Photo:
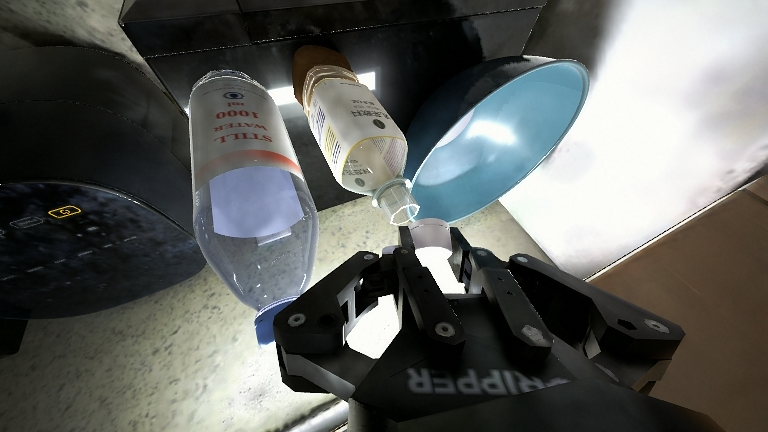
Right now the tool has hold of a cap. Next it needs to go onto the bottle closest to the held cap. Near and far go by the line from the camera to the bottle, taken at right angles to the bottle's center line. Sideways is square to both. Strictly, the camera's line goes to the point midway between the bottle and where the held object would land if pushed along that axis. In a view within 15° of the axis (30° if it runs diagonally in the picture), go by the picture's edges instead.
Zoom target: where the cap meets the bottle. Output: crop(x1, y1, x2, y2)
crop(370, 180, 470, 280)
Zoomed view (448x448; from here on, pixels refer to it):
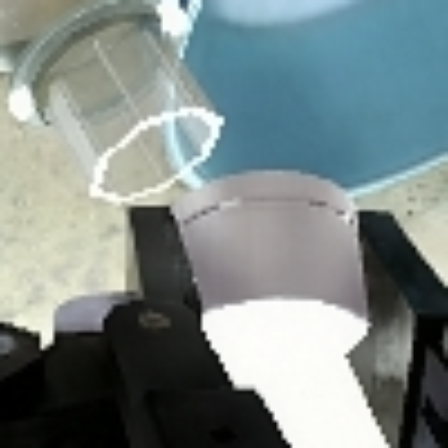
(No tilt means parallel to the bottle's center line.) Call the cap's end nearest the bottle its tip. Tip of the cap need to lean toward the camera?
Yes
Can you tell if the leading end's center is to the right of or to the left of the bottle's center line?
Right
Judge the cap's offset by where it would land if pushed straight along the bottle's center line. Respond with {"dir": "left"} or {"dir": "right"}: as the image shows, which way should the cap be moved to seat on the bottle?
{"dir": "left"}
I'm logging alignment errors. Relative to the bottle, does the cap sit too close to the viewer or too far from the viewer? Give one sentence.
It sits too far from the viewer.
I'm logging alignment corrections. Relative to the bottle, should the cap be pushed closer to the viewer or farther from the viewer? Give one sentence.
It should be pushed closer to the viewer.
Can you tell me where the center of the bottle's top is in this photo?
(155, 156)
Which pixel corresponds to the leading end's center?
(259, 219)
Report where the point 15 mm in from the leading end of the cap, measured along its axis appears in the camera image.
(267, 307)
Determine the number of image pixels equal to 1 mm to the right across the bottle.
6.3
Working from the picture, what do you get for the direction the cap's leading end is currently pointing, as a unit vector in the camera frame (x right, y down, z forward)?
[0.01, -0.84, 0.54]
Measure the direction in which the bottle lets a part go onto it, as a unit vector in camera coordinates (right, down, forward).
[-0.43, -0.77, 0.48]
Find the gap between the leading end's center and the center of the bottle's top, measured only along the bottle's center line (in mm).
15.5 mm
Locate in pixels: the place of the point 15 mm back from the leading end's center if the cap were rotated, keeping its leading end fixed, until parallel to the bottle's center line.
(310, 299)
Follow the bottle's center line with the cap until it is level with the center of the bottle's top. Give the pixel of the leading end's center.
(210, 144)
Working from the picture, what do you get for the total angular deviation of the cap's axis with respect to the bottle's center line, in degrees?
26°
